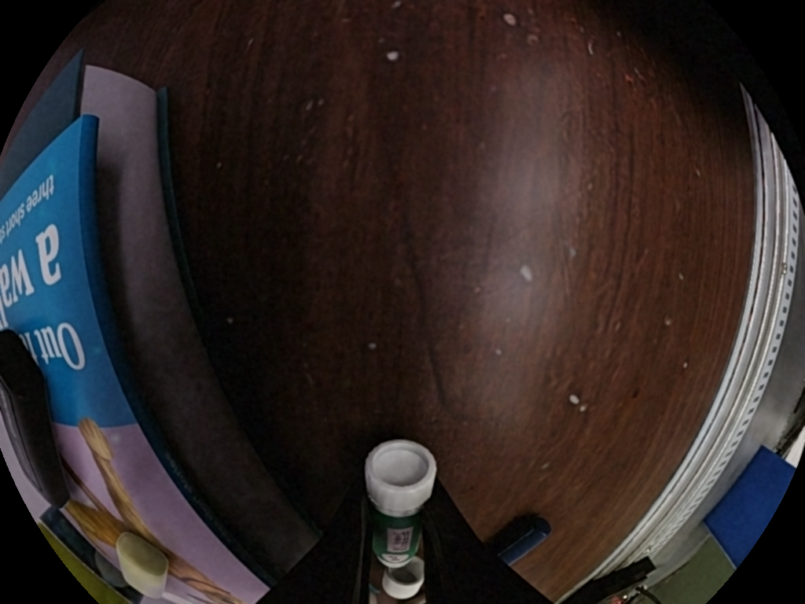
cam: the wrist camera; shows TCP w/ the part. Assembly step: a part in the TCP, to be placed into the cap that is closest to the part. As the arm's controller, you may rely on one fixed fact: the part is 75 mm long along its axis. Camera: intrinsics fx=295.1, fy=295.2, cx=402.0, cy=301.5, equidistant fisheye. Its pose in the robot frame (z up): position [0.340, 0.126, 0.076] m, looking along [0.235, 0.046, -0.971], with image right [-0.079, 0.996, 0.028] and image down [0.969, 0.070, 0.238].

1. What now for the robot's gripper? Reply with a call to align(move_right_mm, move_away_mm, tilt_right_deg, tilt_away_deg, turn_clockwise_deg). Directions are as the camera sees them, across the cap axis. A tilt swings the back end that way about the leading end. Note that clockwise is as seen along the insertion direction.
align(7.3, -1.3, 3, 10, 0)
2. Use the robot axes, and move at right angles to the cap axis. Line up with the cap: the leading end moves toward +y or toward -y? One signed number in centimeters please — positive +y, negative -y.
0.67
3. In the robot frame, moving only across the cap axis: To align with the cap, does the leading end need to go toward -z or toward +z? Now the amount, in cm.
+z, 0.32 cm
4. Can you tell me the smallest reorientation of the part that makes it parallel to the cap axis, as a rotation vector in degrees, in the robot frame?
[0, -8, -5]
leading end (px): (394, 553)
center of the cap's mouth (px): (406, 569)
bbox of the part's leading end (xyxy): [378, 540, 411, 568]
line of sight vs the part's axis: 19°
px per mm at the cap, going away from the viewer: 1.7
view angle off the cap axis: 26°
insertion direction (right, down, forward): [-0.13, 0.97, 0.23]
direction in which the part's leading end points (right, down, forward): [-0.04, 0.93, 0.37]
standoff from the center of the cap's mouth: 1.09 cm
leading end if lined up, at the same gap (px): (409, 559)
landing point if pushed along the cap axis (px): (392, 563)
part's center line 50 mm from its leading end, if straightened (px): (410, 490)
